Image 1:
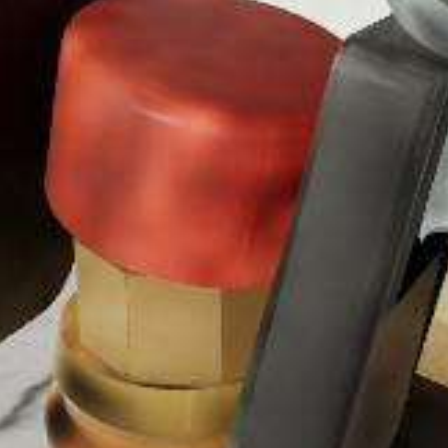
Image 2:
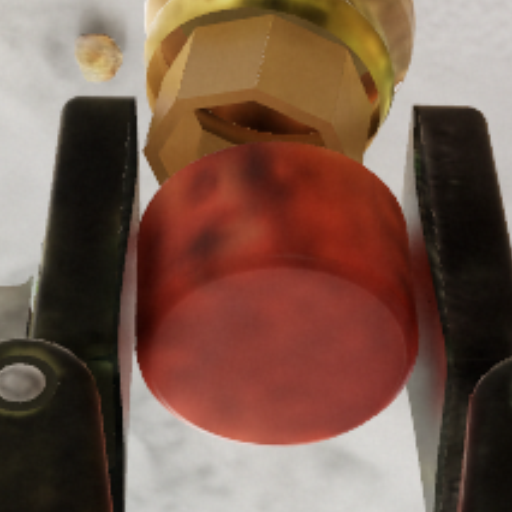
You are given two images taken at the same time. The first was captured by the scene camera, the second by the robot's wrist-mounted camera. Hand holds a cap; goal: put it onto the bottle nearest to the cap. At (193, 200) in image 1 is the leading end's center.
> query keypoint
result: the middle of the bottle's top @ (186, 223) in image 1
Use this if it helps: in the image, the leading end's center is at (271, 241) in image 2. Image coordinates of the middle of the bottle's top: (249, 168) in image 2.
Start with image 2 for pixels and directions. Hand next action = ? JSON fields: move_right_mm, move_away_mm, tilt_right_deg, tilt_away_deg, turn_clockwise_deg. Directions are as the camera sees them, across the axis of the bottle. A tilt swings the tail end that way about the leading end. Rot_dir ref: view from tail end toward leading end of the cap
{"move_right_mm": -3.4, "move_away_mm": -3.7, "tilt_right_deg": -11, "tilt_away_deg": 3, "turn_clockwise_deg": 0}
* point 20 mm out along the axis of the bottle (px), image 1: (181, 1)
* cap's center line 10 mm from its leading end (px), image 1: (216, 90)
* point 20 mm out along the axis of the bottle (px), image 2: (210, 332)
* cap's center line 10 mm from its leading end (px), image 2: (277, 324)
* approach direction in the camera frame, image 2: [0.23, -0.63, 0.74]
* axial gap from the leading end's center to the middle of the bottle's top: 4.7 mm
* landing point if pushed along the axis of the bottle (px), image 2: (279, 204)
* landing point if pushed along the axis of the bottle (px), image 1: (194, 251)
